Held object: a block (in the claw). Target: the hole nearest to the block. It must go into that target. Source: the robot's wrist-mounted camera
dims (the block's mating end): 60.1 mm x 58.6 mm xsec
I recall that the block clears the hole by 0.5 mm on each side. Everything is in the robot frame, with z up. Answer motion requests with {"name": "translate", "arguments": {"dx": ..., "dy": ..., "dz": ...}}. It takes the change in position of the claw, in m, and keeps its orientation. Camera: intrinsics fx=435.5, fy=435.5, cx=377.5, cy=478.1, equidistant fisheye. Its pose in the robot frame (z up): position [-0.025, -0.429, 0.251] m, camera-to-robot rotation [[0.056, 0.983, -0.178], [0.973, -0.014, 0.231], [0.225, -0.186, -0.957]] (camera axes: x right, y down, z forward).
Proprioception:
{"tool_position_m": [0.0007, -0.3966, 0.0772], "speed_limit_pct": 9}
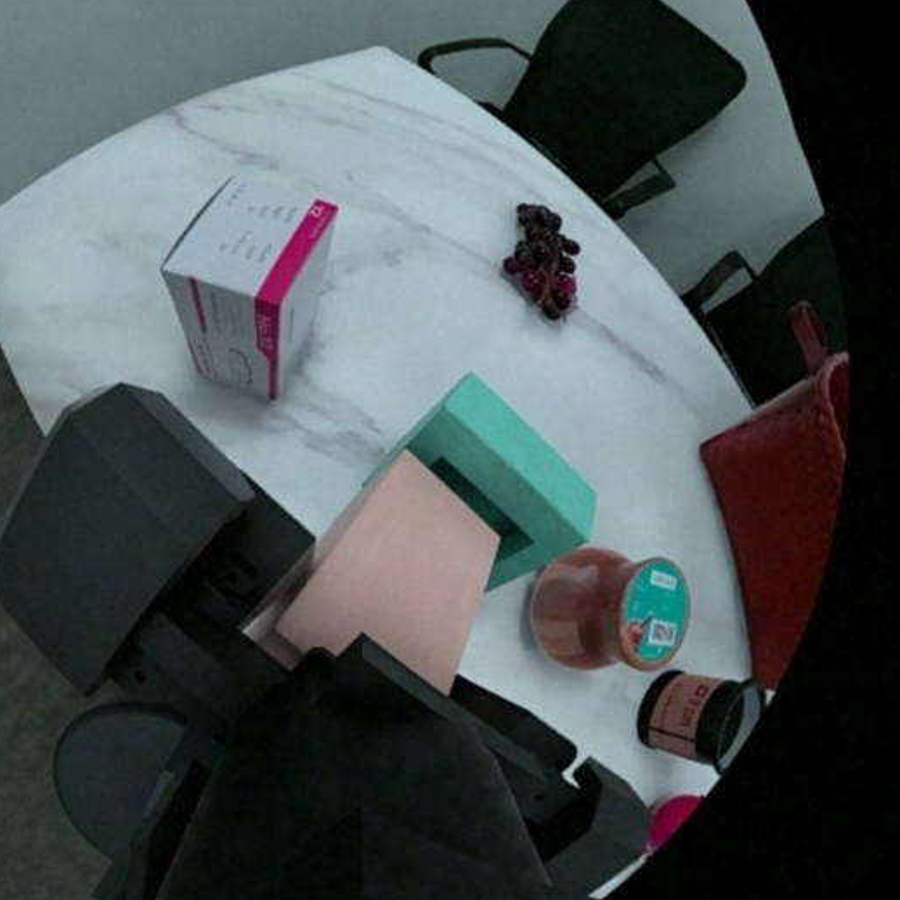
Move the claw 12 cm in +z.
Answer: {"name": "translate", "arguments": {"dx": 0.0000, "dy": 0.0000, "dz": 0.1200}}
